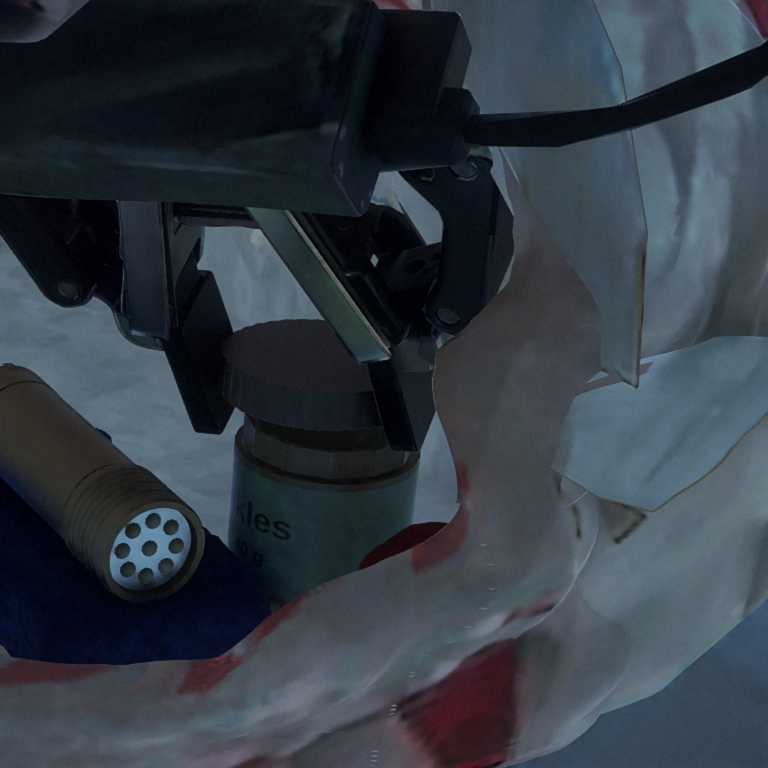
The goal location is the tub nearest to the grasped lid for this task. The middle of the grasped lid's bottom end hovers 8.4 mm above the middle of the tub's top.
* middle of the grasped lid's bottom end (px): (316, 391)
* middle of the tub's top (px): (330, 416)
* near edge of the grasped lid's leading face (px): (313, 430)
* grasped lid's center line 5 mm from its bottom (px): (318, 373)
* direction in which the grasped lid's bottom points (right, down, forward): [-0.09, 0.92, 0.38]
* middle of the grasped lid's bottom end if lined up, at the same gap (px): (333, 385)
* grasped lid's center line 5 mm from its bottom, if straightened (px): (318, 373)
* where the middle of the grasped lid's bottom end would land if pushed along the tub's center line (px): (314, 423)
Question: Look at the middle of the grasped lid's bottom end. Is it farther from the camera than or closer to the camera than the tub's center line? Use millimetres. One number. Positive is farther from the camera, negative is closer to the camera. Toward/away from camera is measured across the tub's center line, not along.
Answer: -5
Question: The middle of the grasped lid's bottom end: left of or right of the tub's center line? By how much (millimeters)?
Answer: 4 mm left
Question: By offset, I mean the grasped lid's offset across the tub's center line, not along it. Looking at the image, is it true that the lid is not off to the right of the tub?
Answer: Yes
